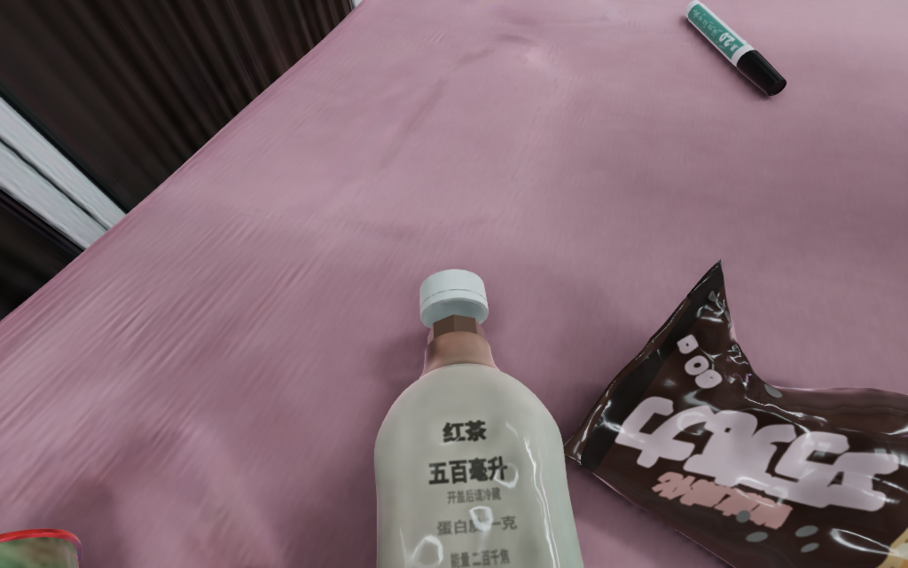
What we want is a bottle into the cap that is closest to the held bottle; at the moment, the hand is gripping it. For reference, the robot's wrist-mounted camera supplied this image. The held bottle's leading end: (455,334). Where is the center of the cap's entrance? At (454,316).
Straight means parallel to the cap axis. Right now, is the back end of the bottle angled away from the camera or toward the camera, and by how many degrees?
Toward the camera, 14 degrees
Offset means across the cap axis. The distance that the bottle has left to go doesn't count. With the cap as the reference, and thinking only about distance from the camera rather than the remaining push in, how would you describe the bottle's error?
Further from the camera than the target
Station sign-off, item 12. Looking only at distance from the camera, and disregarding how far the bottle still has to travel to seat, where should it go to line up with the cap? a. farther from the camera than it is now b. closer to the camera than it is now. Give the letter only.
b
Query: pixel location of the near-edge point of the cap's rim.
(453,300)
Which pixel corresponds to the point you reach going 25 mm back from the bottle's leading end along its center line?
(460,381)
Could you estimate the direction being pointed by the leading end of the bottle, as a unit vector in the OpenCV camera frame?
[-0.07, -0.66, 0.75]
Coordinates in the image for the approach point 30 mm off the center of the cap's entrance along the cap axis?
(460,379)
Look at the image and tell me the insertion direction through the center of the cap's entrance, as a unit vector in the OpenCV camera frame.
[-0.08, -0.82, 0.57]
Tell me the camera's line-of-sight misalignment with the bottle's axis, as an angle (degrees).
49°
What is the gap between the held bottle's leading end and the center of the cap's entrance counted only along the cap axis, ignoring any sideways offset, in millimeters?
7.1 mm
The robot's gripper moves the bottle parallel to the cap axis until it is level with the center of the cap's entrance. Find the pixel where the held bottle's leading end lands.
(454,320)
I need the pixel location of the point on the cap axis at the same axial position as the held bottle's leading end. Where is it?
(455,330)
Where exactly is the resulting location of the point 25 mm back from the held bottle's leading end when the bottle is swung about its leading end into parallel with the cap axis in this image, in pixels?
(460,387)
